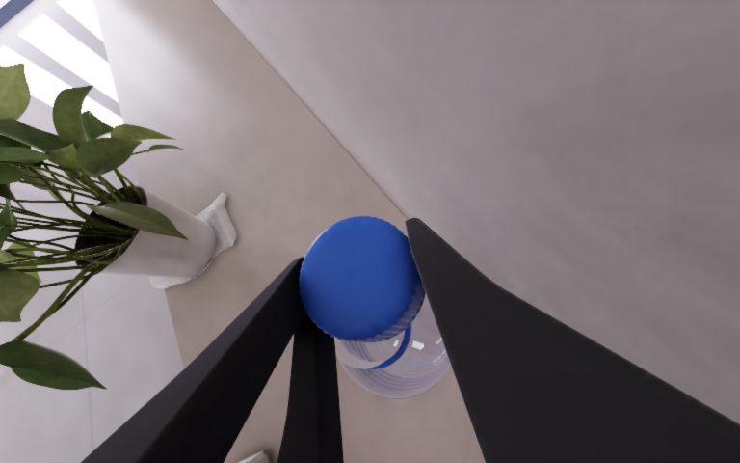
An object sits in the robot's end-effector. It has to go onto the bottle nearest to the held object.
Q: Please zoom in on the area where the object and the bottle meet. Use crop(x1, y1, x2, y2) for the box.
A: crop(260, 140, 540, 420)
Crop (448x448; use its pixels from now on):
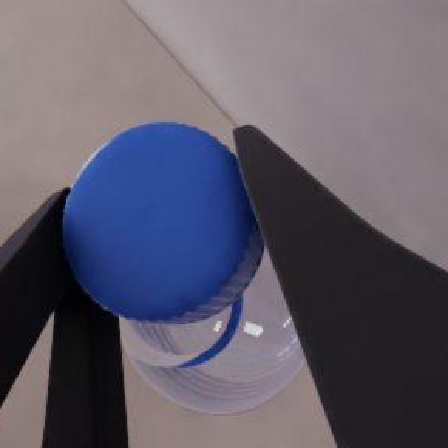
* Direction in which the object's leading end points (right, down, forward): [0.30, 0.37, 0.88]
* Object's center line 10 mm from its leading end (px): [156, 215]
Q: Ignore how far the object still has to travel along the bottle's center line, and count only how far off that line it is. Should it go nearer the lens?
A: No
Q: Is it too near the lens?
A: Yes
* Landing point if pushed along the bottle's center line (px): [201, 240]
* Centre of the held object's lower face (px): [176, 227]
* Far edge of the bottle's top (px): [108, 286]
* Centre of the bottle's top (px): [163, 297]
